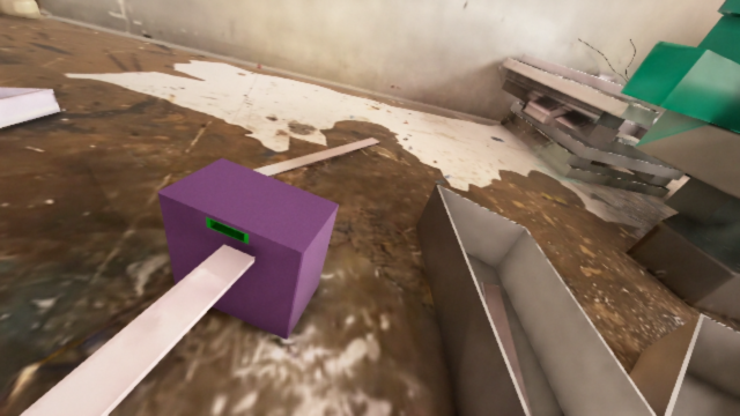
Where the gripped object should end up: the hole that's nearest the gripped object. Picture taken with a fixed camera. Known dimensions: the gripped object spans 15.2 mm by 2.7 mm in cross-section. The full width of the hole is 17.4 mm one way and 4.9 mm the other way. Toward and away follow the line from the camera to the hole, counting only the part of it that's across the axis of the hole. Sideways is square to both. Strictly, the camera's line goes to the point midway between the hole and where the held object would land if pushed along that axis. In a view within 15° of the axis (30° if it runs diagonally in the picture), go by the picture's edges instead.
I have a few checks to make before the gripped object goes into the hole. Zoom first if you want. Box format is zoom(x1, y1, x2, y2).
zoom(120, 150, 330, 360)
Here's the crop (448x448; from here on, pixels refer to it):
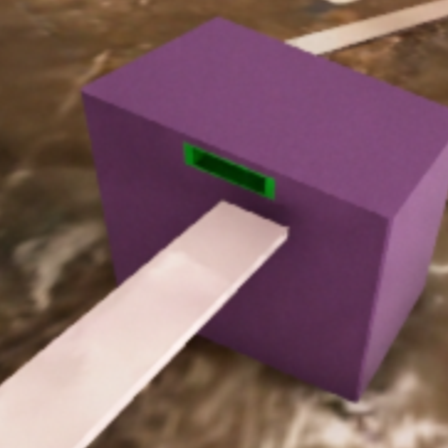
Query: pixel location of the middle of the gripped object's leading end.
[254, 219]
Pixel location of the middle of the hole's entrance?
[229, 171]
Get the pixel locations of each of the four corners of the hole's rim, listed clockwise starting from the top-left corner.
[192, 147], [265, 178], [265, 194], [193, 164]
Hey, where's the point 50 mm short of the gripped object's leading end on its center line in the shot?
[26, 430]
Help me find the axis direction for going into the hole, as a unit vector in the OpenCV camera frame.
[0.27, -0.50, 0.82]
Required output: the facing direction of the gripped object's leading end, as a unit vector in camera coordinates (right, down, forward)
[0.25, -0.46, 0.85]
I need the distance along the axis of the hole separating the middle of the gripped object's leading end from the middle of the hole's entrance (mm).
5 mm
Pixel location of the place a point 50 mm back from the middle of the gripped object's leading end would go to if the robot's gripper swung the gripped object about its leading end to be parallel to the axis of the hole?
[30, 439]
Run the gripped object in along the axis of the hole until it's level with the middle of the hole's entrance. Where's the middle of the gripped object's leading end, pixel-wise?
[270, 204]
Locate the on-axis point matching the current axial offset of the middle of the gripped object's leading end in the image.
[212, 185]
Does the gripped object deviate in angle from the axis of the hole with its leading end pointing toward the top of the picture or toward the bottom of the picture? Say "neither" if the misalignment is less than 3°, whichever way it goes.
neither
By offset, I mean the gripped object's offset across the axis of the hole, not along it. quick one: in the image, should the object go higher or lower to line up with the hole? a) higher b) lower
a
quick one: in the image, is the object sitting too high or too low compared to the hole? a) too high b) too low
b
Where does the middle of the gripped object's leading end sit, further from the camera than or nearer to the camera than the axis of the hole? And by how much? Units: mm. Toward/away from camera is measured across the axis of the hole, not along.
nearer, 1 mm
